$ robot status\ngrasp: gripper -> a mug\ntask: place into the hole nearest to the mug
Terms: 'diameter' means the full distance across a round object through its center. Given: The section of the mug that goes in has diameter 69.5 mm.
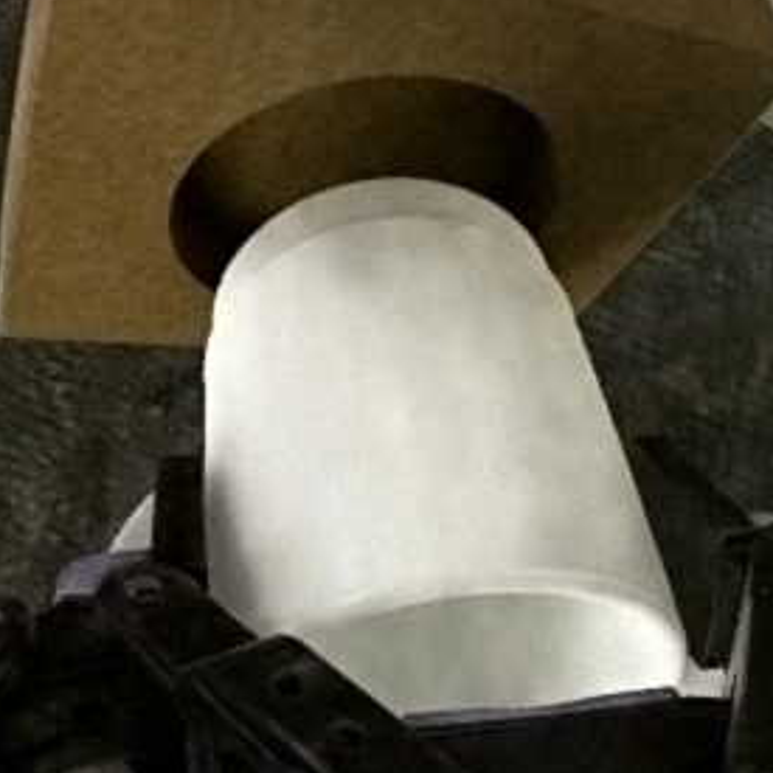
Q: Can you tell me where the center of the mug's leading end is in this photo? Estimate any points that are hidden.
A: [383, 315]
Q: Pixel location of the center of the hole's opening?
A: [369, 214]
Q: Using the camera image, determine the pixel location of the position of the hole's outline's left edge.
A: [175, 253]
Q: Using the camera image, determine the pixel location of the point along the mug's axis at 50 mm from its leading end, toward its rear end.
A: [419, 517]
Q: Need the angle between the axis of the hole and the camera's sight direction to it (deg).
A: 54.5 degrees
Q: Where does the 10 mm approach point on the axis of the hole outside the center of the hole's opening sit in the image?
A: [377, 258]
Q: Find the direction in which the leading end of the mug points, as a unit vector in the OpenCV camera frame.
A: [-0.06, -0.67, 0.74]
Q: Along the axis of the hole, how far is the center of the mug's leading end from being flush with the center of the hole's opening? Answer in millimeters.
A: 12.1 mm
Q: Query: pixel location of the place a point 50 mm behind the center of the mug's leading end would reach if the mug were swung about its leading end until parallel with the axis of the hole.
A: [427, 559]
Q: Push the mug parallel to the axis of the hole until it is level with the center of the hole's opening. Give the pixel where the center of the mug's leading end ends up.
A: [373, 264]
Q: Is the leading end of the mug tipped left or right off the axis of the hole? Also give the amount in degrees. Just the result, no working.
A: right, 0.1 degrees
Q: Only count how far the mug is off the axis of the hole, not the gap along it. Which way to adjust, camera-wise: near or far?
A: Near.
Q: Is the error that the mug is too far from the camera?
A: Yes
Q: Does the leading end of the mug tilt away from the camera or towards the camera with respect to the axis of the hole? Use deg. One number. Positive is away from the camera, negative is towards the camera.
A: 18.4
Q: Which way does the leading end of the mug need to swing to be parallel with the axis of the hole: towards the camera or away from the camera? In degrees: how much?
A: towards, 18.4 degrees
